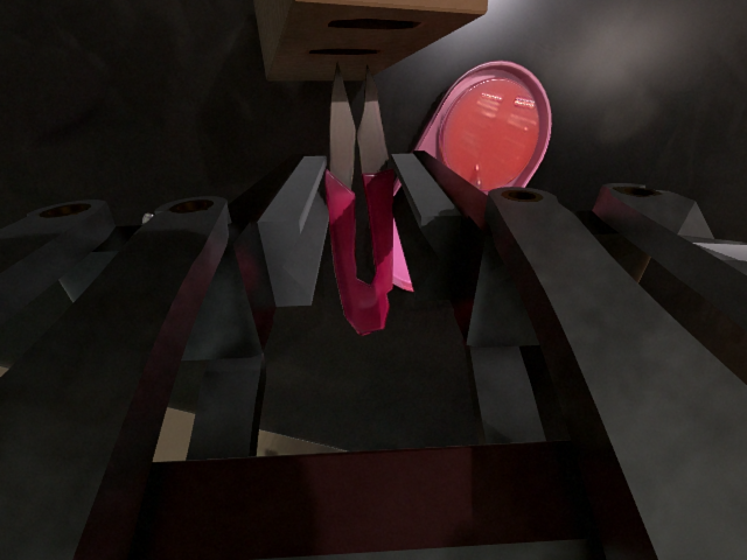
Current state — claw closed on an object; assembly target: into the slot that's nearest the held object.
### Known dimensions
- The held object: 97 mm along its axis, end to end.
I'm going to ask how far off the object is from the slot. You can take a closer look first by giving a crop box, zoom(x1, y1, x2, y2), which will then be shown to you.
zoom(210, 10, 520, 320)
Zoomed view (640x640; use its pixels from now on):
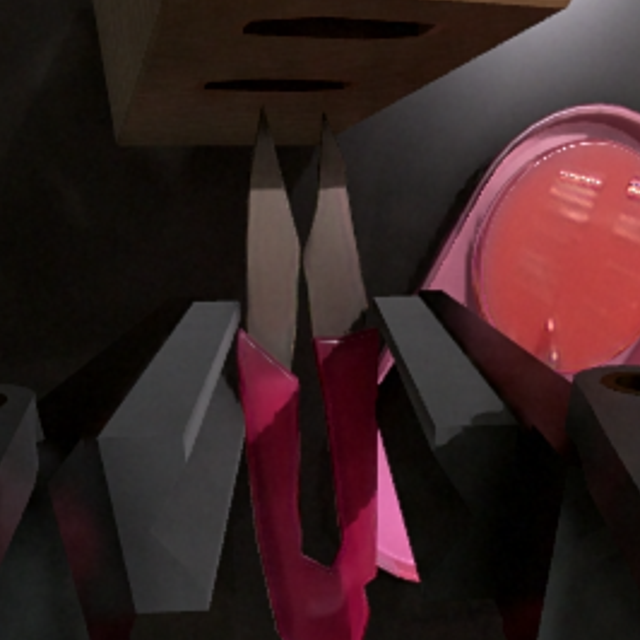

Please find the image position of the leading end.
(292, 105)

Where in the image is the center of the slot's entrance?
(279, 85)

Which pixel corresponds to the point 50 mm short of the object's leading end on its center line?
(313, 440)

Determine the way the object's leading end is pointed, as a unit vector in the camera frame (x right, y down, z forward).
[-0.05, -0.92, -0.40]

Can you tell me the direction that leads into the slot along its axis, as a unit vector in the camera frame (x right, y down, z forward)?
[-0.06, -0.91, -0.41]

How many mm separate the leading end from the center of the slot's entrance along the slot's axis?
3.0 mm

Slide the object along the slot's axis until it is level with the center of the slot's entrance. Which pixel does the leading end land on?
(291, 80)
